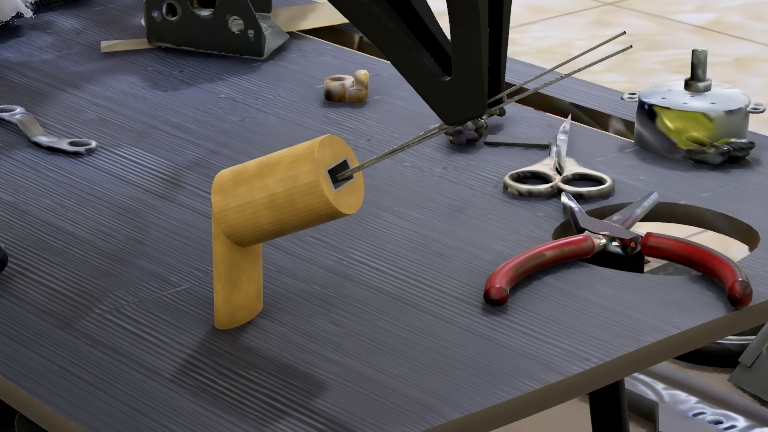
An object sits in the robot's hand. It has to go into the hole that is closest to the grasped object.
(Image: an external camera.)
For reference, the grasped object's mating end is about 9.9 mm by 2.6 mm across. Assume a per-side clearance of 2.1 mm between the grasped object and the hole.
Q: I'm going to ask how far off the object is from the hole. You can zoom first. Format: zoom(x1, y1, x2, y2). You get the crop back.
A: zoom(280, 110, 440, 270)
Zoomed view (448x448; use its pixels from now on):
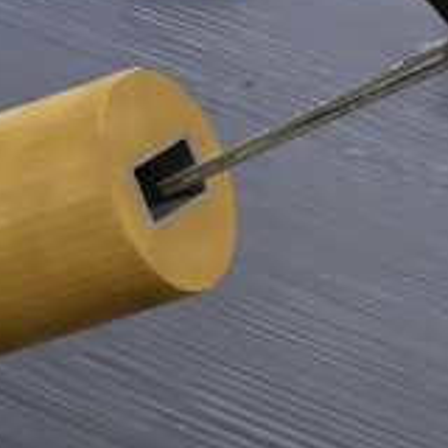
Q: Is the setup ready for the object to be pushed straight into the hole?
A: No. Tilt the object's back end 6 degrees toward the bottom of the picture, pivoting on its leading end. Then slide it straight in.
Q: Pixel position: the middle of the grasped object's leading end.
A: (170, 186)
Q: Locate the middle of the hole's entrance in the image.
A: (169, 179)
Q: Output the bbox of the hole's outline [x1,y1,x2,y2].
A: [132, 137, 206, 223]
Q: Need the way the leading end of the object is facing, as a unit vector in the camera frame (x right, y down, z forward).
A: [-0.78, 0.36, 0.51]
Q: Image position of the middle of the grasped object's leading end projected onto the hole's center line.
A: (174, 178)
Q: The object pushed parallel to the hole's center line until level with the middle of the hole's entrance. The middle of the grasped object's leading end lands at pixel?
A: (166, 187)
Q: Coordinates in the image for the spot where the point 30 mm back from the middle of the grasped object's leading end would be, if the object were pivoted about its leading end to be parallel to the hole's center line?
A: (378, 118)
